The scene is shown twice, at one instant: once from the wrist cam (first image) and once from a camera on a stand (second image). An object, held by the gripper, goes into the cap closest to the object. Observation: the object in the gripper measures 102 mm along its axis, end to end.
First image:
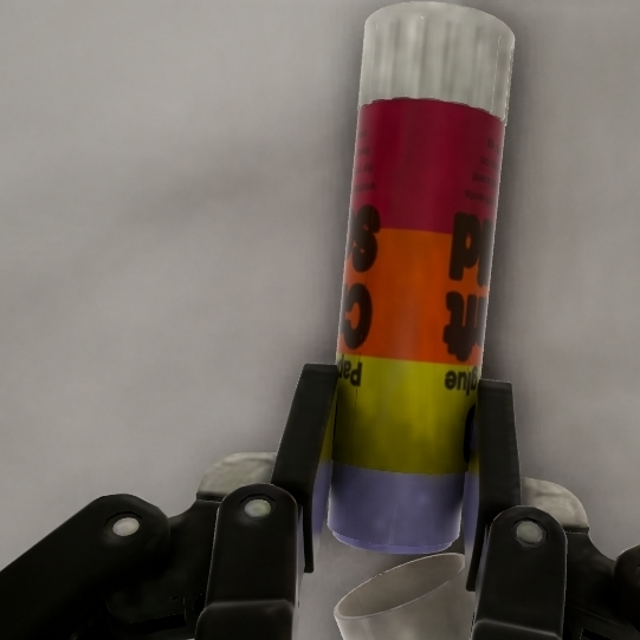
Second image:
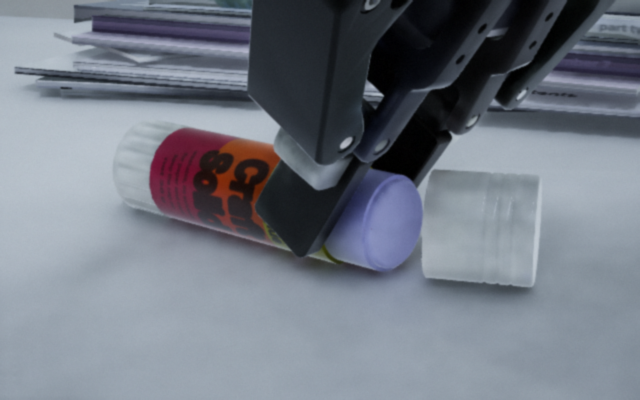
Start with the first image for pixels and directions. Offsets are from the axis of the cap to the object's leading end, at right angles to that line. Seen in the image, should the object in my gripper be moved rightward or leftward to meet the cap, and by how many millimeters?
Leftward, 1.7 mm
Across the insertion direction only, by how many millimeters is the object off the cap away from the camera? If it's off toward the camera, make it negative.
+1.4 mm
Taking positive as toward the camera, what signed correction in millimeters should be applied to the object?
+1.4 mm
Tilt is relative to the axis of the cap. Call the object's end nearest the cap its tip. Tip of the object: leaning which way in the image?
Left
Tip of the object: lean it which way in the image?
Right
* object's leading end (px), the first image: (392, 539)
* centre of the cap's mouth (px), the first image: (400, 584)
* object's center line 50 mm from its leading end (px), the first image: (415, 293)
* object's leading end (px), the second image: (398, 224)
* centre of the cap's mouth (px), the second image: (429, 223)
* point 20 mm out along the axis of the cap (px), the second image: (356, 217)
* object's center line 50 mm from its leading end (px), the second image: (263, 192)
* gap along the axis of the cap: 8.9 mm
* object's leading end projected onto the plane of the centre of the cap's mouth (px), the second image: (430, 227)
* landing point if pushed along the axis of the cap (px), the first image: (407, 579)
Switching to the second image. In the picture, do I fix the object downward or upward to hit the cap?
Fix it upward in the picture.
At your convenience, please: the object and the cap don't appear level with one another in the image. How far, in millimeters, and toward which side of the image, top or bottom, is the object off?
Toward the bottom, 1.0 mm
